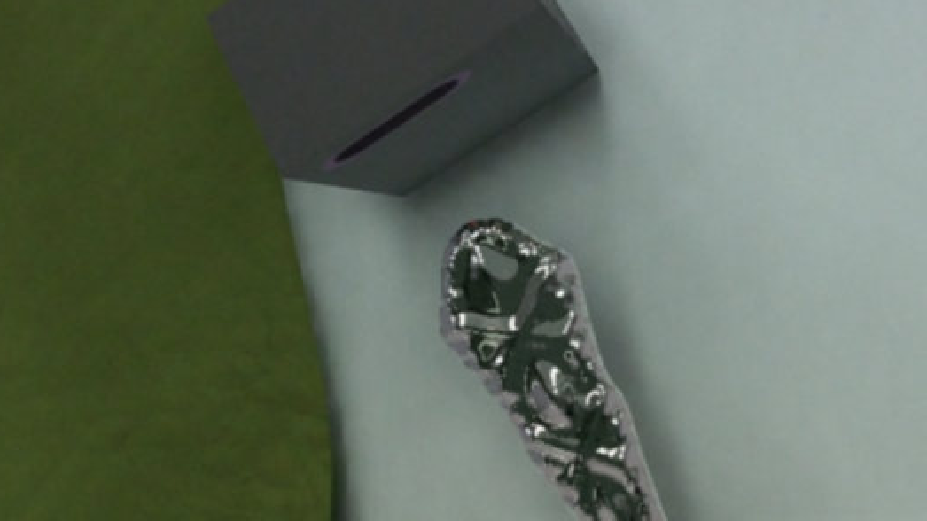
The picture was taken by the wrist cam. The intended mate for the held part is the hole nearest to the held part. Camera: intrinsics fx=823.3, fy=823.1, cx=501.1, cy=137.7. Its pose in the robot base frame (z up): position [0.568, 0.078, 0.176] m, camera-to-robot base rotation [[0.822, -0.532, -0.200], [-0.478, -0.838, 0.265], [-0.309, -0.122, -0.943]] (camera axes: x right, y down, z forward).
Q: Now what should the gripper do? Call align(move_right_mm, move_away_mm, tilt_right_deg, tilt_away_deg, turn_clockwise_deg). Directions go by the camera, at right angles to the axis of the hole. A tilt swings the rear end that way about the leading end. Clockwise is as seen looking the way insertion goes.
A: align(-2.2, -0.2, -1, -1, 0)
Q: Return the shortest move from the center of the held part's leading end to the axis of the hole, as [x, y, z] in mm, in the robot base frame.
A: [-2.0, 0.0, 0.9]
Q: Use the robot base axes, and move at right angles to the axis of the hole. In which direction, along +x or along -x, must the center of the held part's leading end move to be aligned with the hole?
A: -x
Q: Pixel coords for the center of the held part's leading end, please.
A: [465, 225]
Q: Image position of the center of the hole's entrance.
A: [395, 122]
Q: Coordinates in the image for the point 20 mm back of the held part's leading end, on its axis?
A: [524, 330]
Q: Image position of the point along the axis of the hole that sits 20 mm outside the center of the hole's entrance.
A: [447, 220]
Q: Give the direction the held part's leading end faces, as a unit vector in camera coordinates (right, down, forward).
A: [-0.49, -0.84, 0.24]
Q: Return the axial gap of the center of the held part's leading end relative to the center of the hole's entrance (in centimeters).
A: 2.22
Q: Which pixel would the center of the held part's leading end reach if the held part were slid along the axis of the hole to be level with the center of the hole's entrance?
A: [406, 116]
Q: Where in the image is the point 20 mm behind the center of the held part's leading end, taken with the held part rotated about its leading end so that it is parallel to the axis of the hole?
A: [522, 331]
